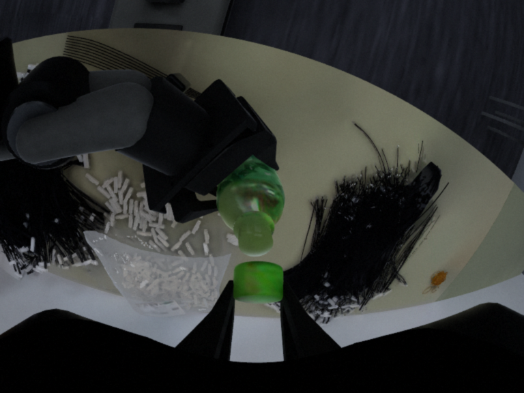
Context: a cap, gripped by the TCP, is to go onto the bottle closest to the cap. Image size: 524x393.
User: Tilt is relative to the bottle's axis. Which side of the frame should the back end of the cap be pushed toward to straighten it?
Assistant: Right
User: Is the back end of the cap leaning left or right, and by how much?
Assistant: Left, 7°
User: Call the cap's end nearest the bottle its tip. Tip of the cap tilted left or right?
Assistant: Right
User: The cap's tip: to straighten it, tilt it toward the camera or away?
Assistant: Away, by 23°.
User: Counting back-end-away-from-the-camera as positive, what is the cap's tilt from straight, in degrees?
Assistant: 23 degrees
